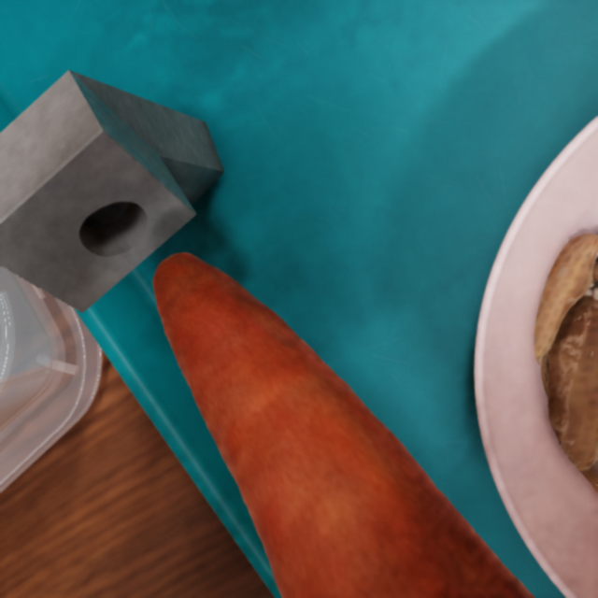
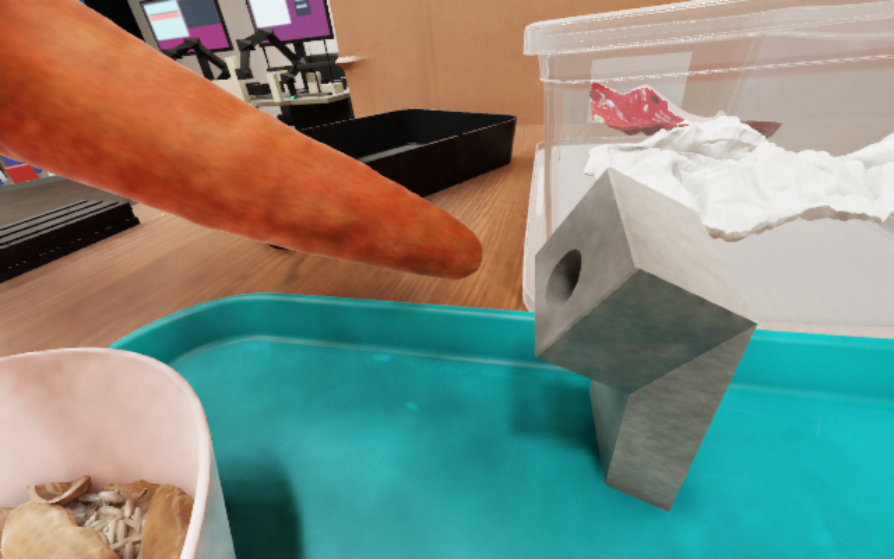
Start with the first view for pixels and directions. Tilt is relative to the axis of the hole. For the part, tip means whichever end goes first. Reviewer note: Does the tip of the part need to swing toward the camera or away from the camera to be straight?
The tip needs to swing 4° toward the camera.
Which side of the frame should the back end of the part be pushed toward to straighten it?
Left
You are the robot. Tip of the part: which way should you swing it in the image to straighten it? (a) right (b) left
a
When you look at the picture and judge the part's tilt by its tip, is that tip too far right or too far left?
The tip is too far left.
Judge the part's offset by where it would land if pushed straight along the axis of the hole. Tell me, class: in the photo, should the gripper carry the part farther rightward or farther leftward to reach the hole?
It should carry it farther leftward.
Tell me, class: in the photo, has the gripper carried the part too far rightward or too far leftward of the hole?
It has carried it too far rightward.
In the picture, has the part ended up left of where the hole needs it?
No
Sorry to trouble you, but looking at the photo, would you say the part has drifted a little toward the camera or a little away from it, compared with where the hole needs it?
toward
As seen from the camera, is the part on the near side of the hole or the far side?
near
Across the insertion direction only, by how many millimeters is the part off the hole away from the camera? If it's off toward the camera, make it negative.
-3 mm
